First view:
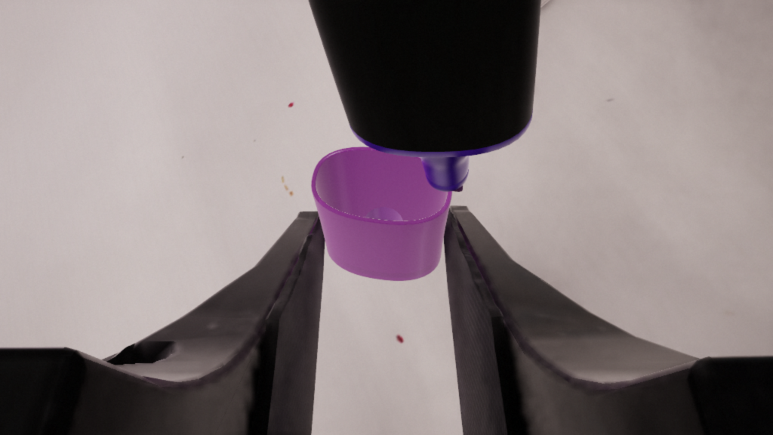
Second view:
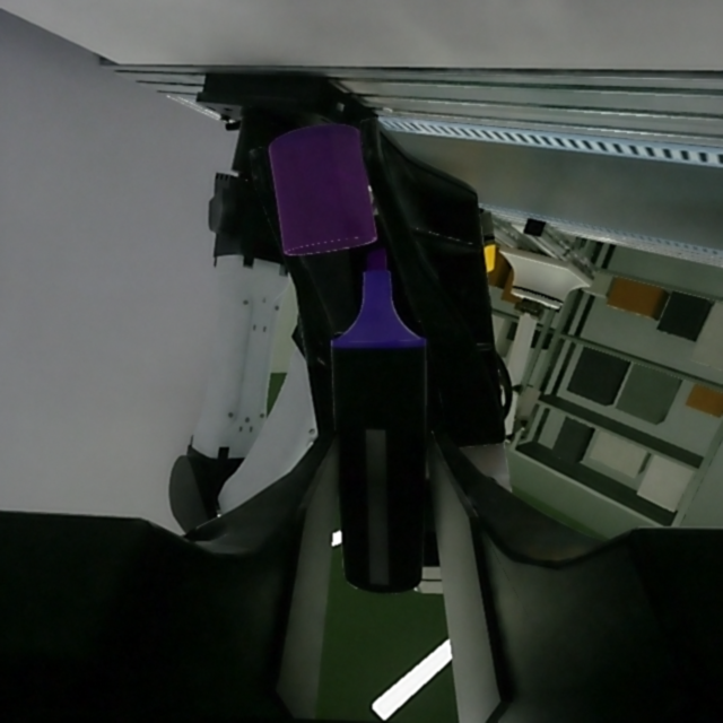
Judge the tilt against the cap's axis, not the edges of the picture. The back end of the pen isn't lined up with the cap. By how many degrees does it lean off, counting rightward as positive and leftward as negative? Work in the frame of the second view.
-7°

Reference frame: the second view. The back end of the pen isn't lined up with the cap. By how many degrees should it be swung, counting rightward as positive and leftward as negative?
+7°

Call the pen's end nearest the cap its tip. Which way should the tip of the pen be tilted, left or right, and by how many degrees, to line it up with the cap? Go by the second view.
Left, 7 degrees

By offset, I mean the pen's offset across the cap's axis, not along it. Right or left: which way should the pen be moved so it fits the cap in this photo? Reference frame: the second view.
left

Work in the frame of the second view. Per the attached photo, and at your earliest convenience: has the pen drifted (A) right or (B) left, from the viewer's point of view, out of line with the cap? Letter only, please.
A

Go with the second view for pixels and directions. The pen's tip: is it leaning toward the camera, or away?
toward

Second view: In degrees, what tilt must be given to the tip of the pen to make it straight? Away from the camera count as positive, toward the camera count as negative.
+3°

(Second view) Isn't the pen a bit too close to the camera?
Yes
